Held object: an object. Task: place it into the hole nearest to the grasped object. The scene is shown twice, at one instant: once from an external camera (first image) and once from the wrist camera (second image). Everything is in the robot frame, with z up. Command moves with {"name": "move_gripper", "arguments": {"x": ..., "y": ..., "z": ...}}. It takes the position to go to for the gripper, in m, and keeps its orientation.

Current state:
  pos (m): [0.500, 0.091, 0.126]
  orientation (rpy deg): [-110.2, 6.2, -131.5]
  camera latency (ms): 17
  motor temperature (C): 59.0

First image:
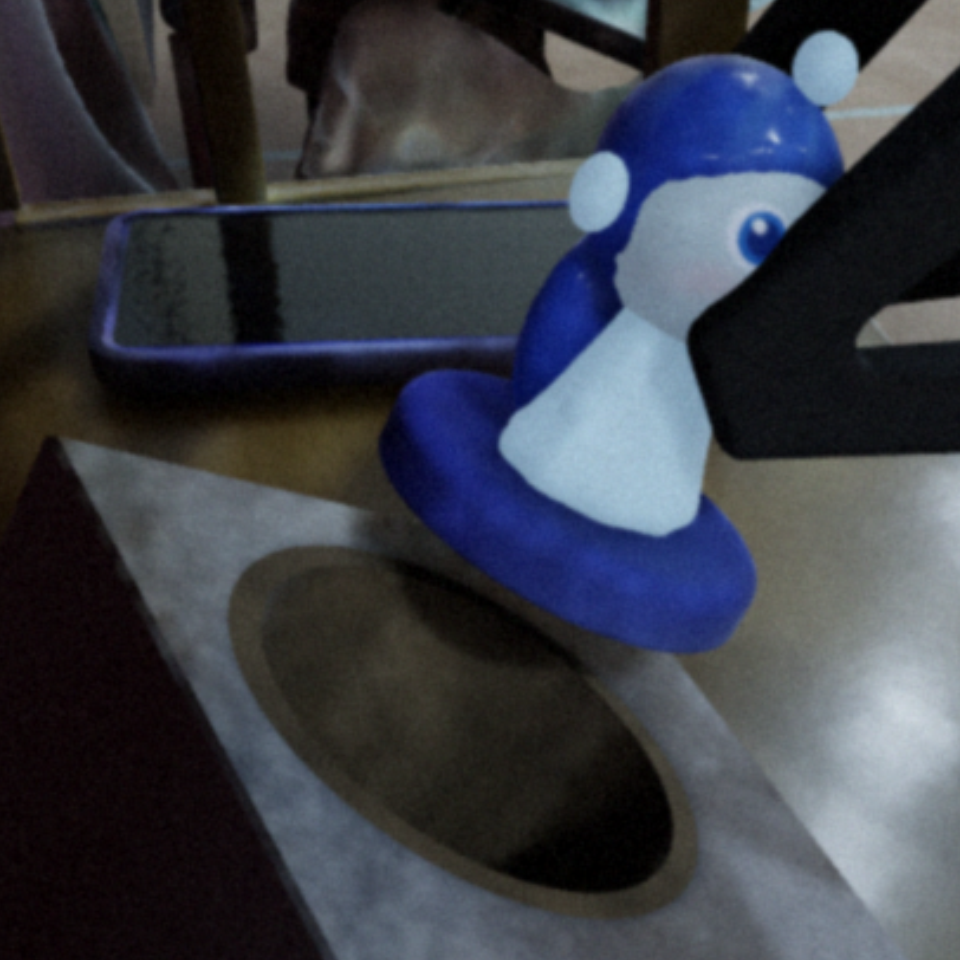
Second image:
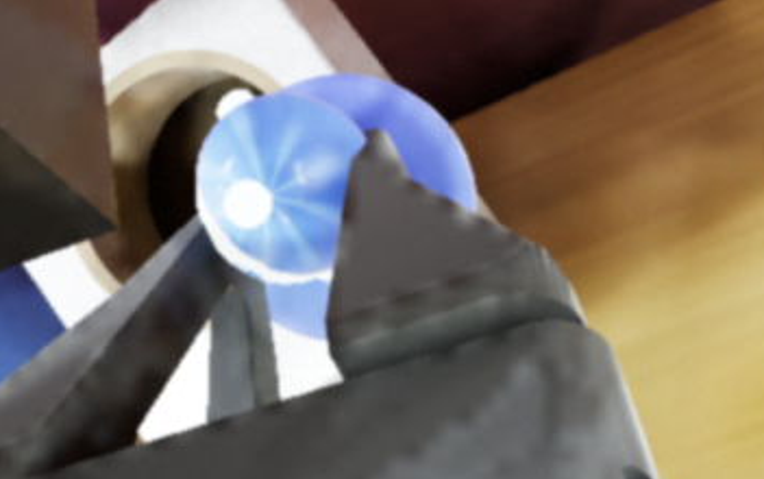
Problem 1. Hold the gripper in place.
{"name": "move_gripper", "arguments": {"x": 0.500, "y": 0.091, "z": 0.126}}

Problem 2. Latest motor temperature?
59.0 C
